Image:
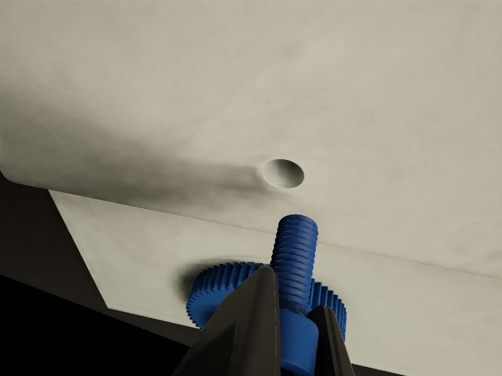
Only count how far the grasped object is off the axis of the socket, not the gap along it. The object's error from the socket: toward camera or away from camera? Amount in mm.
Away from camera, 2.6 mm.
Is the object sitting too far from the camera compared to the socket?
Yes
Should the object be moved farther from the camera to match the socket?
No
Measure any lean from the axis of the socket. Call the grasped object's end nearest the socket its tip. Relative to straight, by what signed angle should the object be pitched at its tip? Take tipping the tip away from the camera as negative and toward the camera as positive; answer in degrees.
-1.8°
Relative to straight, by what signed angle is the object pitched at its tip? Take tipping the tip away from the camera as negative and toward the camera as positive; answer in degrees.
+1.8°
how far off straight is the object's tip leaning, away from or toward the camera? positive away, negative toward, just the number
-1.8°
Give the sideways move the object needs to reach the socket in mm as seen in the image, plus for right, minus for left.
-5.2 mm
